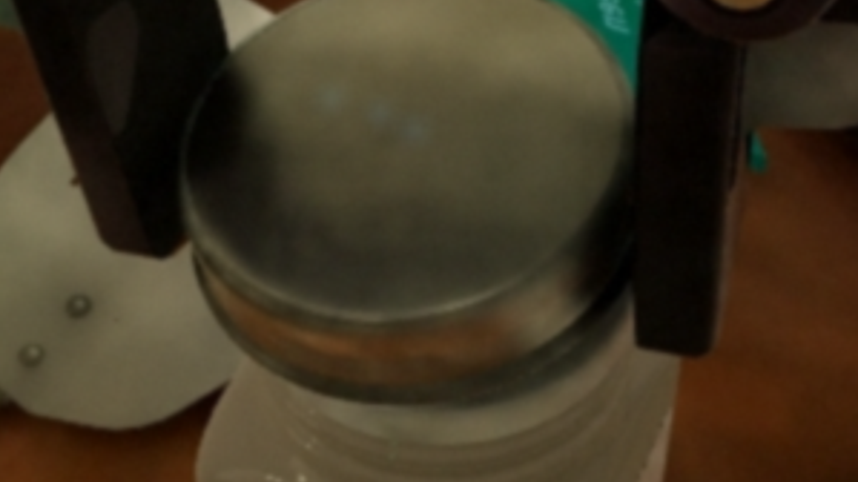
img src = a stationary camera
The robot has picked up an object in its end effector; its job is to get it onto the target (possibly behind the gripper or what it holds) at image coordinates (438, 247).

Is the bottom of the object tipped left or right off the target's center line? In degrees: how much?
6 degrees right

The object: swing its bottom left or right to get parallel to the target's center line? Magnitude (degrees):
6 degrees left

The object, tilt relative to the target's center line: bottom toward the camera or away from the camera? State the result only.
Away

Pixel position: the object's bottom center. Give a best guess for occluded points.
(416, 201)

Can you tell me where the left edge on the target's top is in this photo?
(241, 253)

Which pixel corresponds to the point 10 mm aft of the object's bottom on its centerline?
(401, 134)

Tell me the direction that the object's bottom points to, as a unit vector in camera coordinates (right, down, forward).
[0.18, 0.70, 0.69]

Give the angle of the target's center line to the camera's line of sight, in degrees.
43

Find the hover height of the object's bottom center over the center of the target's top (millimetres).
5.9

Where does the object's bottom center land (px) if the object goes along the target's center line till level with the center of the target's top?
(418, 243)

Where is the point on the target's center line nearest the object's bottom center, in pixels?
(436, 205)
